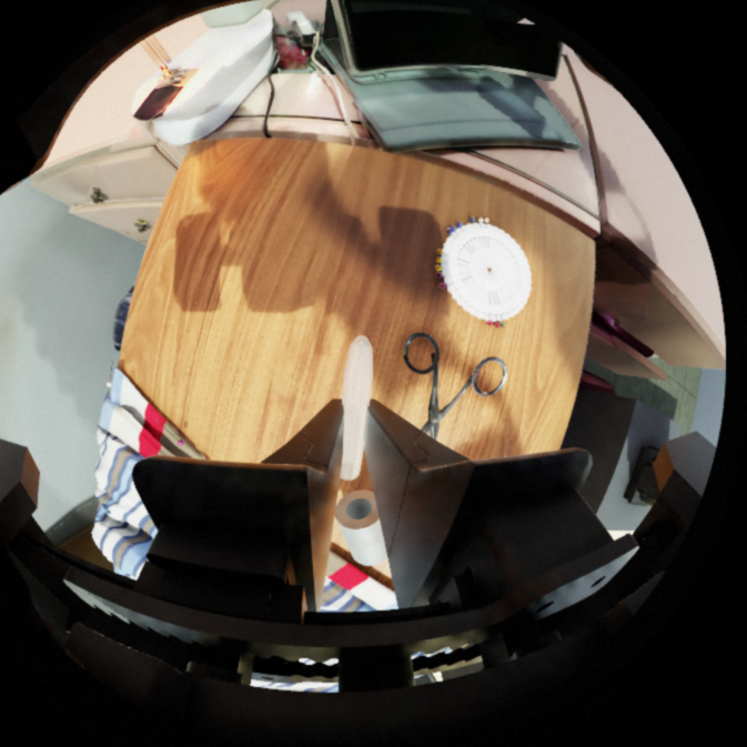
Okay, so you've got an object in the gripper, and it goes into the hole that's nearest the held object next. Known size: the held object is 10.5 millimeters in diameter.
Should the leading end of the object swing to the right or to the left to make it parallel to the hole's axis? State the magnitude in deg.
Right, 13°

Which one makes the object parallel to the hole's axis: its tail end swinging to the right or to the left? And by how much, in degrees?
Left, 13°

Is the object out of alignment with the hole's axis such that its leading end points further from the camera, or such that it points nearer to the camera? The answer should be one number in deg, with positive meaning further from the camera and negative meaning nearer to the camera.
12

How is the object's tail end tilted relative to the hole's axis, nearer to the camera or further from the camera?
Nearer

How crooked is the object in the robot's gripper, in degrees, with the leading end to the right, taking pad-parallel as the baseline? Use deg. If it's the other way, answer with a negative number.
-1

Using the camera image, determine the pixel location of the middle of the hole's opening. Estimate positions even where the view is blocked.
x=359, y=508

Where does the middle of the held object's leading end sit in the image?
x=348, y=470

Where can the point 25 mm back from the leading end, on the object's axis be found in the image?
x=352, y=435

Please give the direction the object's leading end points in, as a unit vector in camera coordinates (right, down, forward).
[-0.01, 0.77, 0.64]

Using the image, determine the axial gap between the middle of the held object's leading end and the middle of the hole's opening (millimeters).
30.9 mm

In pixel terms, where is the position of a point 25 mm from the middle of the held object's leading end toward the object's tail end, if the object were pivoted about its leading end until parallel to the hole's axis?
x=335, y=428

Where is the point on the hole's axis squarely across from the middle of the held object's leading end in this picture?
x=347, y=470

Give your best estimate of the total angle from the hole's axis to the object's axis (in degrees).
18°
